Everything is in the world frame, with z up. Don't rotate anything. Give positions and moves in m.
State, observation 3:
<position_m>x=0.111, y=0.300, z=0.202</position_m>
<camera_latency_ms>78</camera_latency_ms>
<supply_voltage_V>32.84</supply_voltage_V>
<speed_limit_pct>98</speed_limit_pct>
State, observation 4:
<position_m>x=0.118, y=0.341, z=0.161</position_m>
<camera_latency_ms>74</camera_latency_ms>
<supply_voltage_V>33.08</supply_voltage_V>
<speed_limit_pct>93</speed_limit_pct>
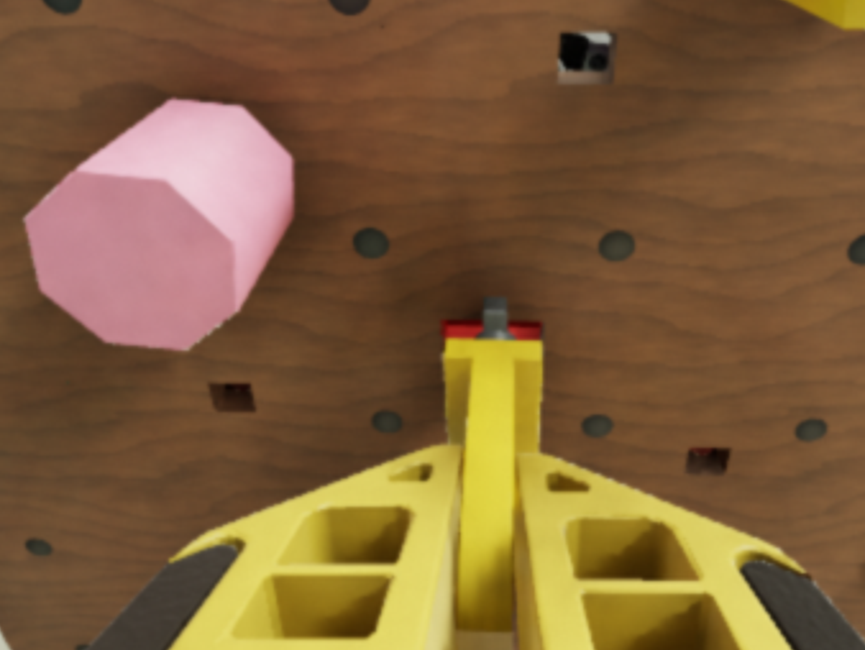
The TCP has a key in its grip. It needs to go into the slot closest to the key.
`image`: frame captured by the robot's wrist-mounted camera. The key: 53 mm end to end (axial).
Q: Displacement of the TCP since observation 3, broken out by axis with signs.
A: x=0.007, y=0.041, z=-0.041
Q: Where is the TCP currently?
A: x=0.118, y=0.341, z=0.161
